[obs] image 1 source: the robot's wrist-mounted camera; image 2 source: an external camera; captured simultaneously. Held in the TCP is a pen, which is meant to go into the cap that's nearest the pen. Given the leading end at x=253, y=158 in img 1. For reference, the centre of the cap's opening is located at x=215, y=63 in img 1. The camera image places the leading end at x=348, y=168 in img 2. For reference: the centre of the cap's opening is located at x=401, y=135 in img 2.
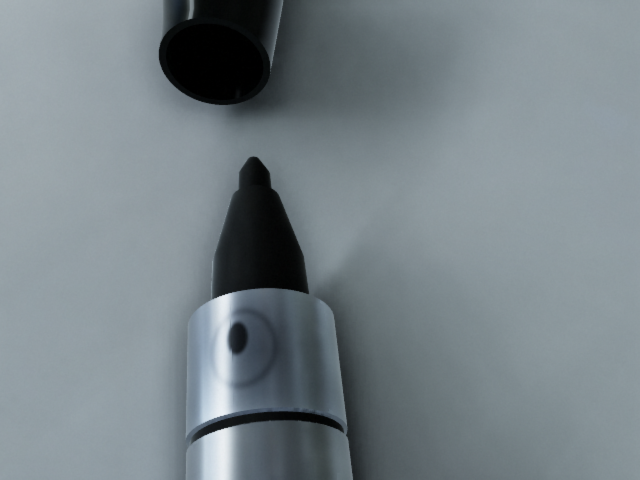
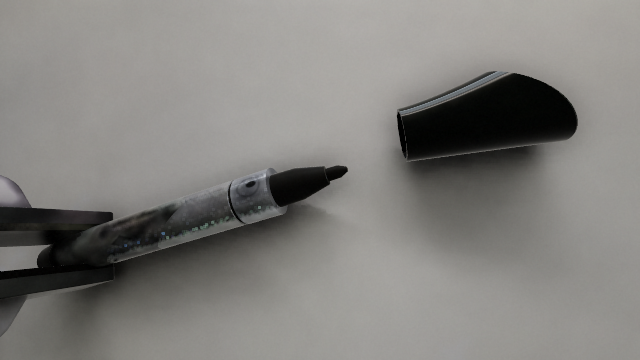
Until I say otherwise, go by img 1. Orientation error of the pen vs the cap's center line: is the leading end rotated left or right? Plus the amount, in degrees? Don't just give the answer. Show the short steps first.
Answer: Leading end at x=253, y=158
30 mm back along its center line: x=264, y=380
If it were straight, that would be at x=226, y=380
The difference has a component of 37.1 px right
At about 9.88 px/mm, that's 37.1 / 9.88 = 3.8 mm
Its rear end leans asin(3.8 / 30) = 7° that way, so its leading end points left
=> left, 7°
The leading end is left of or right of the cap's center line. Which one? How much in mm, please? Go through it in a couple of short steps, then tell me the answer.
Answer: Leading end at x=253, y=158, cap at x=215, y=63
Gap along the axis ≈ 17.2 mm
Pushed straight in, it lands at x=264, y=68
Its miss has a component of 49.1 px right
Scale that way ≈ 7.17 px/mm
Offset = 49.1 / 7.17 = 6.8 mm
=> right, 6.8 mm
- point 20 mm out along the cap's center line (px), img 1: x=195, y=171
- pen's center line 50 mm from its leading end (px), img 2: x=208, y=212
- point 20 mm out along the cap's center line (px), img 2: x=335, y=148
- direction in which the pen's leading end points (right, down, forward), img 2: [0.94, -0.29, -0.19]
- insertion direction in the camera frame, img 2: [0.96, -0.17, -0.22]
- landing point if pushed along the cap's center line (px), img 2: x=406, y=157
